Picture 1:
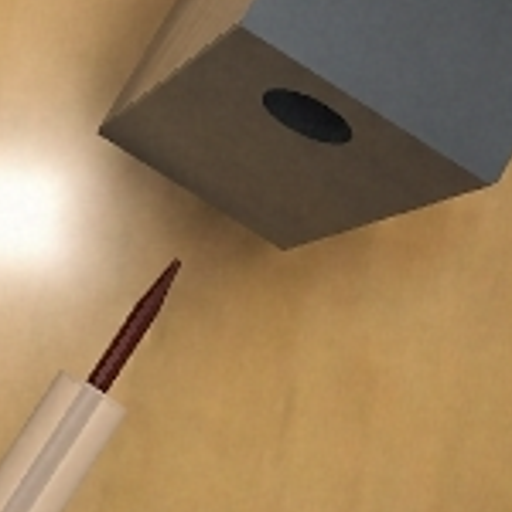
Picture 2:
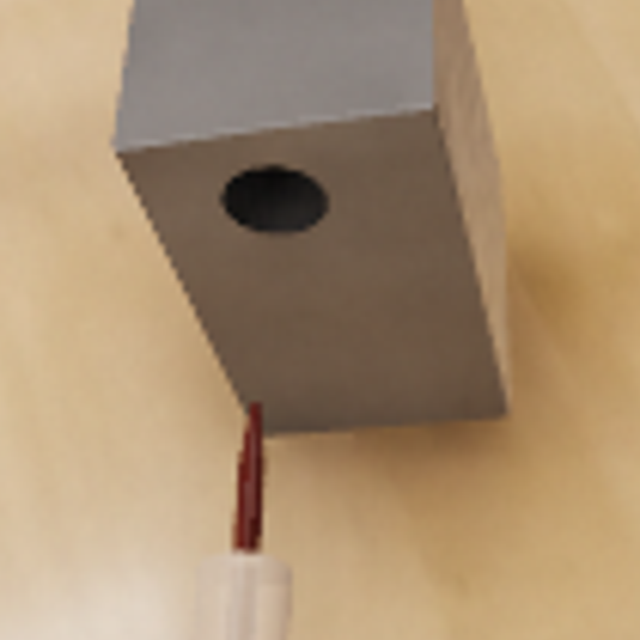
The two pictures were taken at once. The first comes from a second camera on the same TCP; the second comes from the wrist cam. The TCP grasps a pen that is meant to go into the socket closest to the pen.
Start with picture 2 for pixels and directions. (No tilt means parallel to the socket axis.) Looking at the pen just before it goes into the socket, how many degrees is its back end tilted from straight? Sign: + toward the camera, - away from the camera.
-5°
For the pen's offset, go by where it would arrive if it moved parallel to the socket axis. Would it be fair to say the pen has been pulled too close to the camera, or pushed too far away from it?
pushed
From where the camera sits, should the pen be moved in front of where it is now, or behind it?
in front
